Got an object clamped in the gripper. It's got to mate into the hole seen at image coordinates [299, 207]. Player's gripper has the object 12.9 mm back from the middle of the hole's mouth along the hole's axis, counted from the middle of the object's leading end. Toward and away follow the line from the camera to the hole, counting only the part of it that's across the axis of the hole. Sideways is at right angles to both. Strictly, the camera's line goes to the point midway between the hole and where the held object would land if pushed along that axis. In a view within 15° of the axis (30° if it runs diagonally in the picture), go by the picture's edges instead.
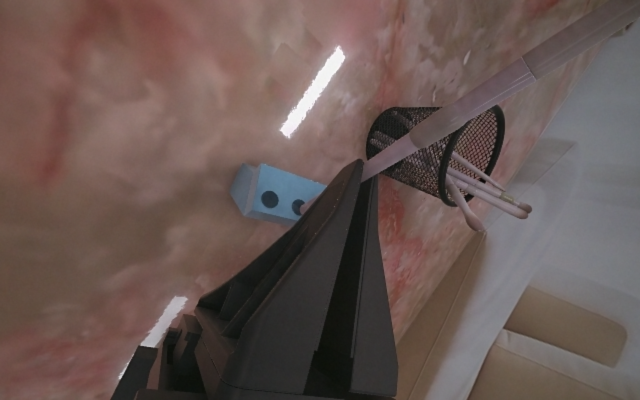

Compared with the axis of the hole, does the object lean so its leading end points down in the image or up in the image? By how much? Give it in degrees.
4° down
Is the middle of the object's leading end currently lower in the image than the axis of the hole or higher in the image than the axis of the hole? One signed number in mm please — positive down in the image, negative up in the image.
3.1
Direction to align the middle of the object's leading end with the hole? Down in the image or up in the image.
Up
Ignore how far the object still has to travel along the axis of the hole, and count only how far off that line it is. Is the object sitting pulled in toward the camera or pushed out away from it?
Pulled in toward the camera, 7.2 mm.
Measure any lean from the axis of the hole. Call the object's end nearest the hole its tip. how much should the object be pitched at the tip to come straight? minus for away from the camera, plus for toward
-5°
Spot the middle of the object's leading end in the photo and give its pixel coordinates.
[302, 211]
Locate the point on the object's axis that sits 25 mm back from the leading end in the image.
[326, 196]
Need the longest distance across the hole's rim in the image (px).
17
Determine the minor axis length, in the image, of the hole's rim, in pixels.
15
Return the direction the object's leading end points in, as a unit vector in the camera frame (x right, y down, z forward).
[-0.56, 0.35, 0.75]
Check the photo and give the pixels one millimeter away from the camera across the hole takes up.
1.3
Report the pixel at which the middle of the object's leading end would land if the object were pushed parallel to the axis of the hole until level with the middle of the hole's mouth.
[293, 215]
